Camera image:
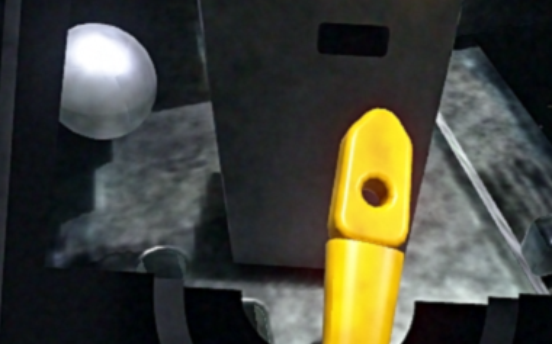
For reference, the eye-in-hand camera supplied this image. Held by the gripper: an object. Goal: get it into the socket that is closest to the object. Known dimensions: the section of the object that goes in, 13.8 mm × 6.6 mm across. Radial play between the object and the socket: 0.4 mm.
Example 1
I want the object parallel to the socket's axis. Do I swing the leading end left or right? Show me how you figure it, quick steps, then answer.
Leading end at (379, 114)
30 mm back along its center line: (363, 264)
If it were straight, that would be at (379, 238)
The difference has a component of 13.9 px left
At about 5.97 px/mm, that's 13.9 / 5.97 = 2.3 mm
Its tail end leans asin(2.3 / 30) = 4° that way, so its leading end points right
=> Left

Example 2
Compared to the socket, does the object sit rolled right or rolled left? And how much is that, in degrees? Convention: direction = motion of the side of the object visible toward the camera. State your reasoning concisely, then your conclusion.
Across its leading end, its midline runs from (364, 111) to (394, 118)
Matched to the socket, that would run from (363, 113) to (395, 116)
So it's rolled about 16° right
=> Right, 16 deg

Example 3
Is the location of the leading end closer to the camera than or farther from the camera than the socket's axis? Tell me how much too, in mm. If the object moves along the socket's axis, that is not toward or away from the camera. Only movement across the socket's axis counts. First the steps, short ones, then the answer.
Leading end at (379, 114), socket at (352, 40)
Gap along the axis ≈ 18.5 mm
Pushed straight in, it lands at (379, 55)
Its miss has a component of 15.3 px farther from the camera
Scale that way ≈ 4.23 px/mm
Offset = 15.3 / 4.23 = 3.6 mm
=> Farther, 3.6 mm

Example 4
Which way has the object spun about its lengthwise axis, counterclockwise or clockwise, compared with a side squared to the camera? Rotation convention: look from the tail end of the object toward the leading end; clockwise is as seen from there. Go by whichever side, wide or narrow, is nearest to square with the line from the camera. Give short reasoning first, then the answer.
Across its leading end, its midline runs from (364, 111) to (394, 118)
Square to the camera, that would run from (363, 113) to (395, 116)
So it's rolled about 18° clockwise
=> Clockwise

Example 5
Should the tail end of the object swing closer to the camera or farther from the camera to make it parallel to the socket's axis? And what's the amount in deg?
Closer, 19 deg

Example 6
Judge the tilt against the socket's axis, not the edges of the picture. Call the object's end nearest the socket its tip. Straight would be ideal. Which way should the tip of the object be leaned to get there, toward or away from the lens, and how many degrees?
Away from the lens, 19°
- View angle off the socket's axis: 34 deg
